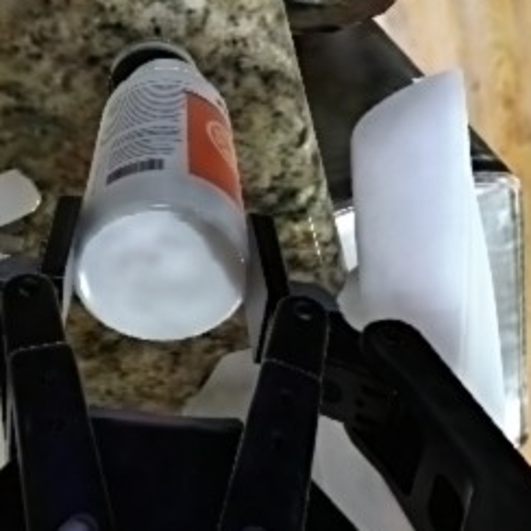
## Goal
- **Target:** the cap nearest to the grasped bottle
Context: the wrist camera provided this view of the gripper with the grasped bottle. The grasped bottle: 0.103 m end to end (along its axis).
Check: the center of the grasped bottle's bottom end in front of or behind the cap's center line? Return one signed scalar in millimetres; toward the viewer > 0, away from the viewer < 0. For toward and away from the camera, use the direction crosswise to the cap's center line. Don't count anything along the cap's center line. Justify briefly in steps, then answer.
Leading end at (166, 97), cap at (153, 90)
Gap along the axis ≈ 5.3 mm
Pushed straight in, it lands at (166, 91)
Its miss has a component of 0.9 px away from the viewer
Scale that way ≈ 2.05 px/mm
Offset = 0.9 / 2.05 = 0.4 mm
=> -0.4
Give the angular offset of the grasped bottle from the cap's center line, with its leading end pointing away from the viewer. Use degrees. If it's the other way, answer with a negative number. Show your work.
If it were straight, the grasped bottle would be seen about 27° from end-on
It's seen about 29° from end-on
Its rear end leans 29 - 27 = 2° away from the viewer, so its leading end points toward the viewer
=> -2
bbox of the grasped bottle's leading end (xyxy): [123, 58, 209, 134]
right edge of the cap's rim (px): (196, 91)
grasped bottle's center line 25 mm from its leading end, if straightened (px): (166, 127)
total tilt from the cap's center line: 1°
